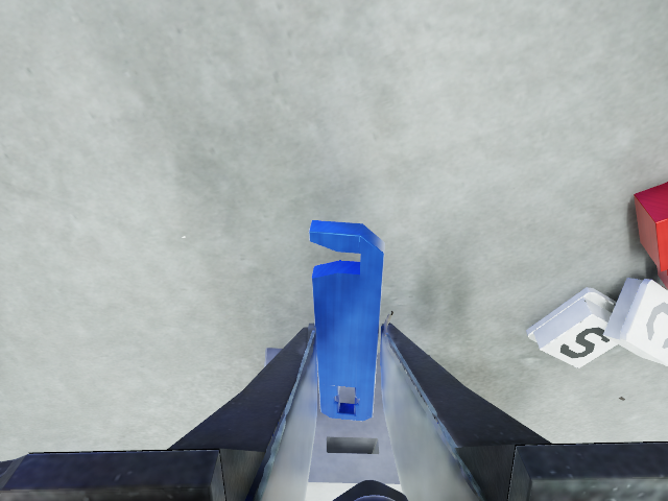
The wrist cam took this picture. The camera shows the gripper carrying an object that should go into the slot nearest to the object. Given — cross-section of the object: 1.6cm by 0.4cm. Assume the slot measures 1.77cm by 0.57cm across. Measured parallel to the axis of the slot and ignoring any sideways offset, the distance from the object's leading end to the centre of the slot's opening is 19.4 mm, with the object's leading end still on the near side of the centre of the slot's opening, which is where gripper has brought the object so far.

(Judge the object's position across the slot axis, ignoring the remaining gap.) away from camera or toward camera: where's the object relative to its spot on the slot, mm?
toward camera, 1.1 mm
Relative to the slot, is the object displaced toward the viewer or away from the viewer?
Toward the viewer
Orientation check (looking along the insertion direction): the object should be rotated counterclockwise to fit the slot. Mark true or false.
True
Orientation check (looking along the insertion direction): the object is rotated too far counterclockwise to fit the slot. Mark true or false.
False
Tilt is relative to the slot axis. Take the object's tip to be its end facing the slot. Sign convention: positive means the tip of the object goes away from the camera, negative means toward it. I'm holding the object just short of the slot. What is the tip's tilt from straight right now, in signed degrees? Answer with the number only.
3
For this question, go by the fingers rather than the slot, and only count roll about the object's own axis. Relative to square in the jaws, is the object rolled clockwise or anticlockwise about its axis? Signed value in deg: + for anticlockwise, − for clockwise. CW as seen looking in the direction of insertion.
-8
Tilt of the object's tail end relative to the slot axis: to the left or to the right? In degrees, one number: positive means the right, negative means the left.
-6
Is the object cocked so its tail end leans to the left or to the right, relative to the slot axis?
Left
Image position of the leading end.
(347, 414)
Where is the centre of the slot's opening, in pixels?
(352, 445)
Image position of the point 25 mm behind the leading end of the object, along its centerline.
(347, 368)
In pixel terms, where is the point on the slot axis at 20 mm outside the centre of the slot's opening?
(361, 413)
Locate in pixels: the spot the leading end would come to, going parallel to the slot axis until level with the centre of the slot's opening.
(339, 444)
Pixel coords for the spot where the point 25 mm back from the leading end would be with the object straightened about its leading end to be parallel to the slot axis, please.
(358, 366)
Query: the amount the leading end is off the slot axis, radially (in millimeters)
4.3 mm
